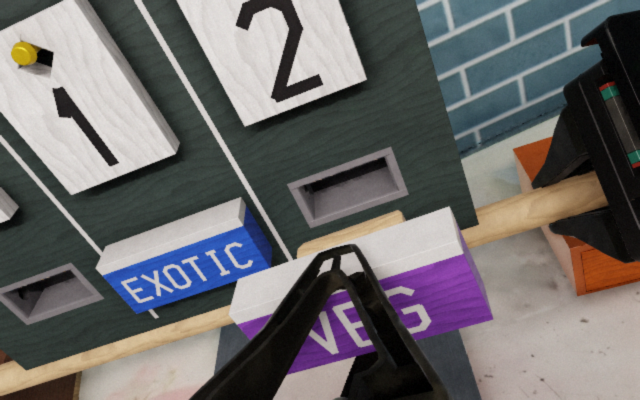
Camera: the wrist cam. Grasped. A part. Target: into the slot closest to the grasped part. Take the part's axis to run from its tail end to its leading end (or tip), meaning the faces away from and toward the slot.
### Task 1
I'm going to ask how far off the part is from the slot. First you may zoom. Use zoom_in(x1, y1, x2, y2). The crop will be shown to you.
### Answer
zoom_in(190, 40, 550, 400)
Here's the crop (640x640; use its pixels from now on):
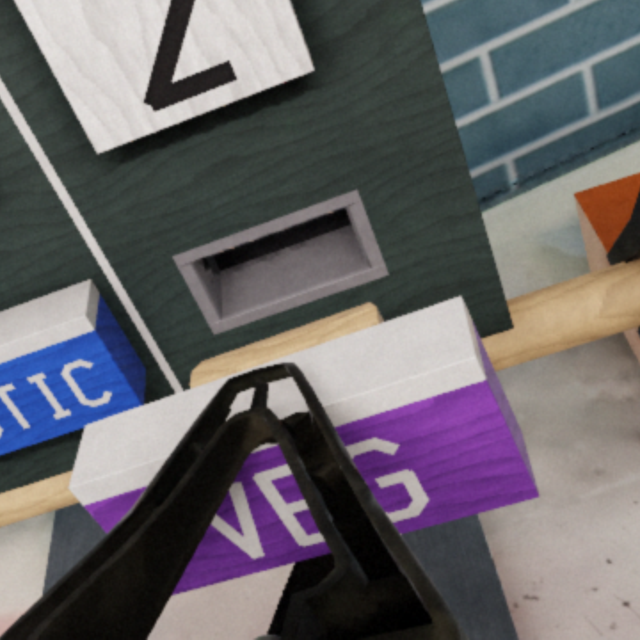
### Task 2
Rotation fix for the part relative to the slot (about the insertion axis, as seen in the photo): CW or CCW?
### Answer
CW
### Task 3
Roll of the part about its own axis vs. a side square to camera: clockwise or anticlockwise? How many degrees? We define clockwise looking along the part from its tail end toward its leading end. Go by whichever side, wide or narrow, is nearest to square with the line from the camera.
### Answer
Anticlockwise, 24 degrees
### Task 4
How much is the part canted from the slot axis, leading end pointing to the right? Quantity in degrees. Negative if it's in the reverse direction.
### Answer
6
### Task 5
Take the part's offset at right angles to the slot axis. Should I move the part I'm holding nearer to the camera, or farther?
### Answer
I should move it farther.
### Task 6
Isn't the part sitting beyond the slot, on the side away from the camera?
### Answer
No
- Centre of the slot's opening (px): (281, 265)
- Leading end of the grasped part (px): (299, 358)
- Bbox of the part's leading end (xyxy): [198, 298, 402, 413]
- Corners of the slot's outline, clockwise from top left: (192, 262), (346, 207), (369, 268), (221, 319)
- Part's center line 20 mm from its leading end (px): (299, 427)
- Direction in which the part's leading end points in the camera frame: [0.06, -0.58, 0.81]
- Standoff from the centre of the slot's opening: 0.0538 m
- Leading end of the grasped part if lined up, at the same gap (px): (302, 407)
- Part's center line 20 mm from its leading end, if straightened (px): (310, 427)
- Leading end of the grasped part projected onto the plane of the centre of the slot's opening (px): (277, 221)
